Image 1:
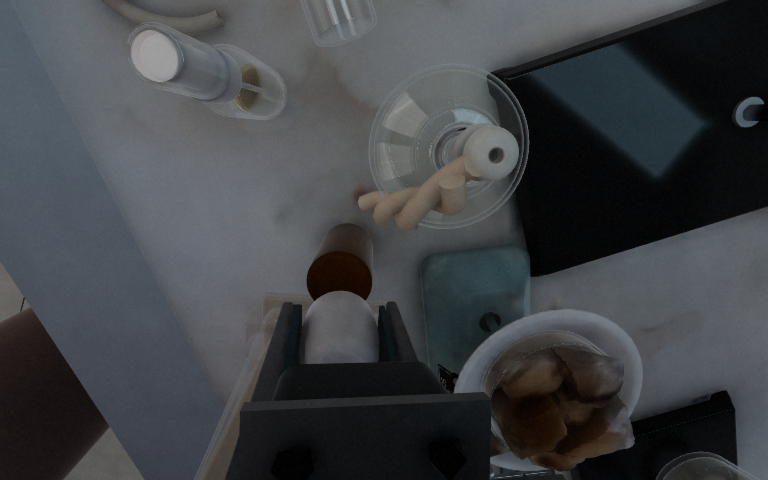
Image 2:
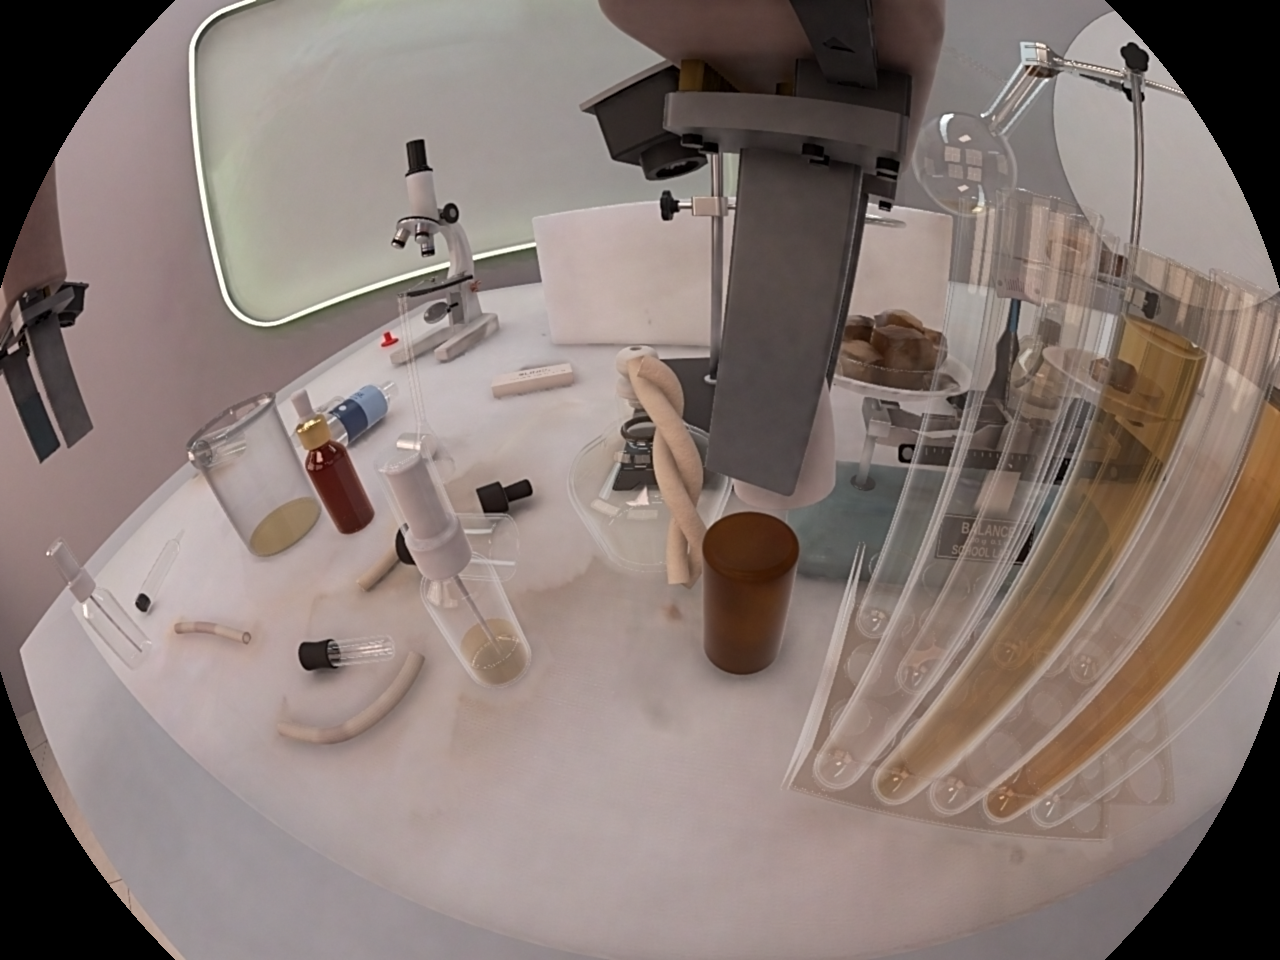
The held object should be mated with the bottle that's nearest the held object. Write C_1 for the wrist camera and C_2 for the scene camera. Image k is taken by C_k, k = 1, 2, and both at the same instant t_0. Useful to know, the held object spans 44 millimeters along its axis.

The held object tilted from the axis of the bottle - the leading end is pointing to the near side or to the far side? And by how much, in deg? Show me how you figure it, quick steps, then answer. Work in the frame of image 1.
If it were straight, the held object would be seen about 30° from end-on
It's seen about 21° from end-on
Its tail end leans 30 - 21 = 9° to the near side, so its leading end points to the far side
=> Far side, 9°

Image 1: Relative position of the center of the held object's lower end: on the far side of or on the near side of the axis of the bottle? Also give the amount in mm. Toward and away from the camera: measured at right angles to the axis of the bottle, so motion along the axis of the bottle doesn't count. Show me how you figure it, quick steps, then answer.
Image 1: leading end at (339, 324), bottle at (339, 284)
Image 2: leading end at (784, 483), bottle at (751, 538)
Let g be the gap along the axis, d the offset away from image 1's camera, and s the offset to the right in image 1
s ≈ 3.2 mm
In image 1 it looks 16.2 mm out along the axis: 0.41 g + 0.91 d - 0.02 s = 16.2
In image 2 it looks 16.5 mm out along the axis: 0.74 g - 0.25 d + 0.63 s = 16.5
Solving: g = 22.2 mm, d = 7.9 mm
=> Far side, 7.9 mm

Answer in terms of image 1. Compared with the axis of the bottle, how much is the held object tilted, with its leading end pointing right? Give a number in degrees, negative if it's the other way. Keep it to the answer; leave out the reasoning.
-3

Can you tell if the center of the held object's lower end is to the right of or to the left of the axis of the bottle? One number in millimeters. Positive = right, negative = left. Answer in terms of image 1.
3.2

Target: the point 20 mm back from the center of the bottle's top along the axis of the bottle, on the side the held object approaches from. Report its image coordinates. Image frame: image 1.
(335, 304)

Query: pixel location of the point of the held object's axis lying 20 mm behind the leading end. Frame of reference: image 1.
(339, 343)

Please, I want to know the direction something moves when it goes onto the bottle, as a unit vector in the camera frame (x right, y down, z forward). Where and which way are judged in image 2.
[0.10, 0.82, 0.57]

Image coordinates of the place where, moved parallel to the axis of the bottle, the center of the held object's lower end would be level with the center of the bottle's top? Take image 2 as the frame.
(778, 540)

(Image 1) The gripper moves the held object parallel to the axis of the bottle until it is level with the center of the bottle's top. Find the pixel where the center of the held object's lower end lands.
(343, 300)
